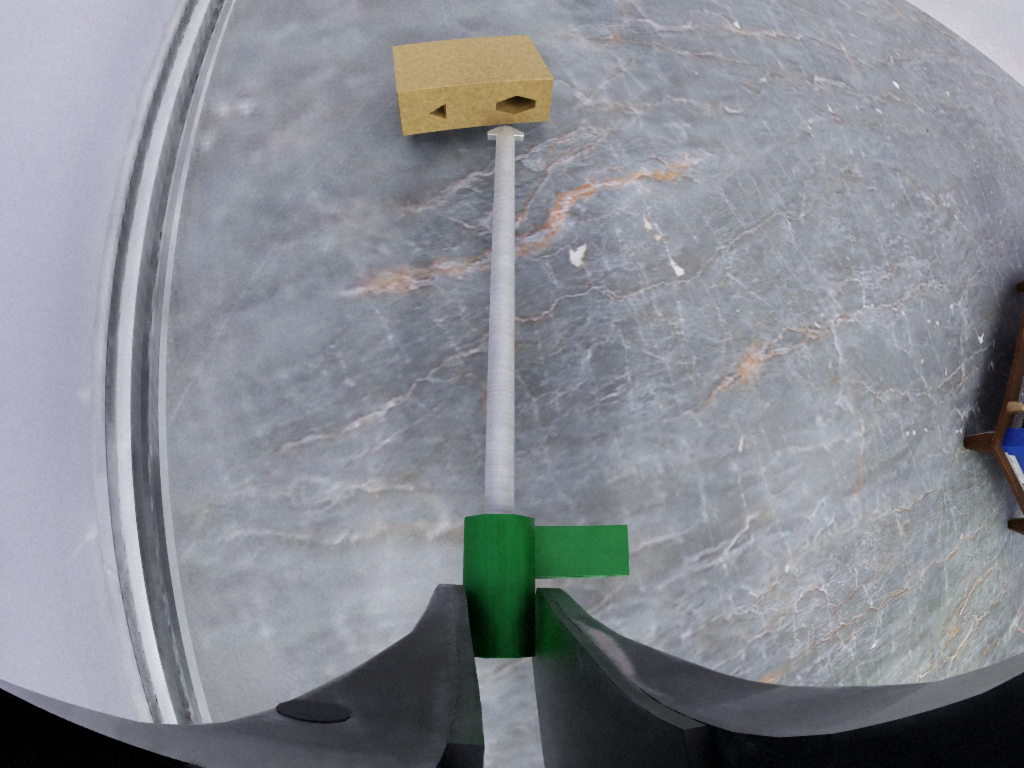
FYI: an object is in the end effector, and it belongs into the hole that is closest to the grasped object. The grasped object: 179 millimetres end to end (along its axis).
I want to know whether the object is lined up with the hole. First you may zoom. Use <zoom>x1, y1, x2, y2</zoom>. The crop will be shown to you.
<zoom>420, 90, 560, 230</zoom>
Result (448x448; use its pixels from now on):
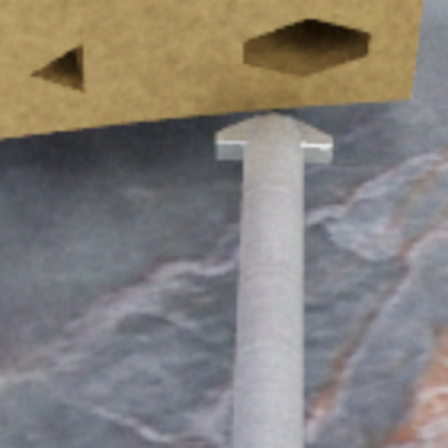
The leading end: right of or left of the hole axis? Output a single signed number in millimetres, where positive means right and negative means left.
-7.2
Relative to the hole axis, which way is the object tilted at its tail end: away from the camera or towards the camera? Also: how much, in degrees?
Towards, 5 deg
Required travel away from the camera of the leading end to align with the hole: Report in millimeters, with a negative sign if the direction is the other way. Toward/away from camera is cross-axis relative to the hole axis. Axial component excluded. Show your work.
Leading end at (273, 123), hole at (306, 48)
Gap along the axis ≈ 3.0 mm
Pushed straight in, it lands at (268, 110)
Its miss has a component of 45.7 px away from the camera
Scale that way ≈ 6.37 px/mm
Offset = 45.7 / 6.37 = 7.2 mm
=> -7.2
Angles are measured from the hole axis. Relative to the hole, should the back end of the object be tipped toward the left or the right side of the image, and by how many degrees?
Toward the right side, 12 degrees
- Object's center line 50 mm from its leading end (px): (268, 398)
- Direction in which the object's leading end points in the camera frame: [0.00, -0.90, 0.44]
